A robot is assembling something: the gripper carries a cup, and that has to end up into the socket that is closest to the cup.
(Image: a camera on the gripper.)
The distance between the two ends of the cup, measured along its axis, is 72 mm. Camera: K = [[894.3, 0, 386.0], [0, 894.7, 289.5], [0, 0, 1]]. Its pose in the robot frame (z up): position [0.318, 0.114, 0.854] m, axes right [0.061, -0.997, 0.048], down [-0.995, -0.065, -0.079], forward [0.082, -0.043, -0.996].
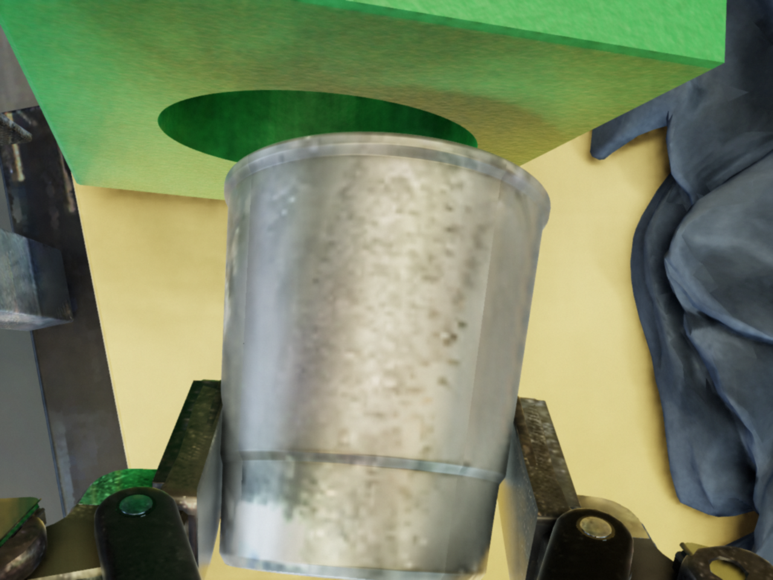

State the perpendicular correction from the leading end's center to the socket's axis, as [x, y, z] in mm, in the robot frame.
[0.0, 14.8, -10.0]
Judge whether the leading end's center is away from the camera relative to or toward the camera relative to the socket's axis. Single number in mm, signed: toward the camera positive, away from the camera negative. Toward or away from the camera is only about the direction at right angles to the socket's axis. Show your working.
Leading end at [386, 202], socket at [319, 140]
Gap along the axis ≈ 14.1 mm
Pushed straight in, it lands at [391, 133]
Its miss has a component of 12.2 px toward the camera
Scale that way ≈ 1.2 px/mm
Offset = 12.2 / 1.2 = 10.2 mm
Answer: 10.2
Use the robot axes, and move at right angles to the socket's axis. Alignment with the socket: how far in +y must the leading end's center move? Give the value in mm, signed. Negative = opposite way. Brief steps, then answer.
Move right ≈ -14.8 mm, along [0.00, -1.00, 0.00]
Move away from the camera ≈ 10.1 mm, along [0.00, 0.00, -1.00]
y: -14.8 × -1.0 + 10.1 × 0.0 = 14.8 mm
Answer: 14.8
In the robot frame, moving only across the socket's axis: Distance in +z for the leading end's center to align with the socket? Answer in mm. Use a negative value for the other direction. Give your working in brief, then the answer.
Move right ≈ -14.8 mm, along [0.00, -1.00, 0.00]
Move away from the camera ≈ 10.1 mm, along [0.00, 0.00, -1.00]
z: -14.8 × 0.0 + 10.1 × -1.0 = -10.1 mm
Answer: -10.1
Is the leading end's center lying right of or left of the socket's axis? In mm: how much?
right, 14.8 mm
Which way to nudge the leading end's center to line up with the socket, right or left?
left
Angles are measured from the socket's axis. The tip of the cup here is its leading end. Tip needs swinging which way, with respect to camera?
Toward the camera.
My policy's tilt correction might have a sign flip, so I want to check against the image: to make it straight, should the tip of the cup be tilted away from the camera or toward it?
The tip should be tilted toward the camera.
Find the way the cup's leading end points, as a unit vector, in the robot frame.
[0.98, -0.02, -0.18]
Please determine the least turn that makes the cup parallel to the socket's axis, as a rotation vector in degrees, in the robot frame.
[0, -11, 1]
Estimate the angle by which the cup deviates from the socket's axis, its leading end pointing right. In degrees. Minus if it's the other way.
1
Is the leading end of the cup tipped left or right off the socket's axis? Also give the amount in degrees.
right, 1°
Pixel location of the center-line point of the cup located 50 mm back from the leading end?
[366, 453]
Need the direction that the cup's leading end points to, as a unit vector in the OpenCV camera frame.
[0.07, -0.96, 0.26]
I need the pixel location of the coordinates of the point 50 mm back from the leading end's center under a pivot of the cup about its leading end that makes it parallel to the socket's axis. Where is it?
[370, 453]
